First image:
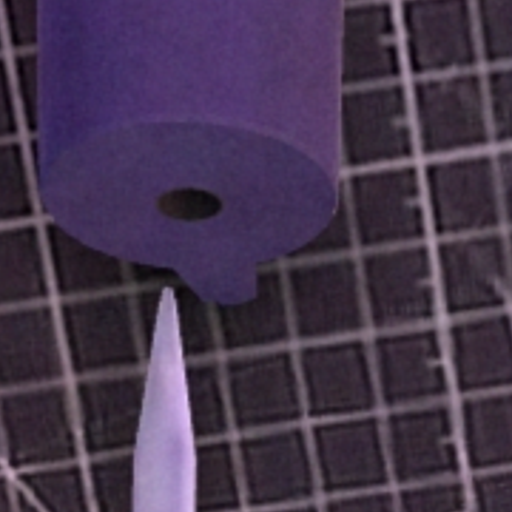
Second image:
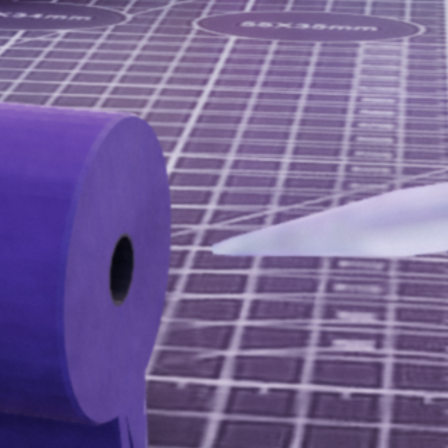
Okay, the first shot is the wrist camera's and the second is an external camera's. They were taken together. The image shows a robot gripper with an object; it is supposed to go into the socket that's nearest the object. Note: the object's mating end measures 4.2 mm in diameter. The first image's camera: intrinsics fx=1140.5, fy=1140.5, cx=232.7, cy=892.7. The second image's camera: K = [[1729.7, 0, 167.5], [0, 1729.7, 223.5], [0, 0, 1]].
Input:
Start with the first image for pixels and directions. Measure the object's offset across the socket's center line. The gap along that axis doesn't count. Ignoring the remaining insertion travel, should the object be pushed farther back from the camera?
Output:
Yes.

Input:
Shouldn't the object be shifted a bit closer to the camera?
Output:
No

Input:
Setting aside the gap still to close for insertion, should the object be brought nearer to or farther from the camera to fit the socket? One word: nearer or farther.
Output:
farther

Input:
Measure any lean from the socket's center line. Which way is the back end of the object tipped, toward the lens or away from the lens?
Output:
Toward the lens

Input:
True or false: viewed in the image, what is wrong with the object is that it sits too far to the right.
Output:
False

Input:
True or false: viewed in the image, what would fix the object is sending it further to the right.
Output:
True
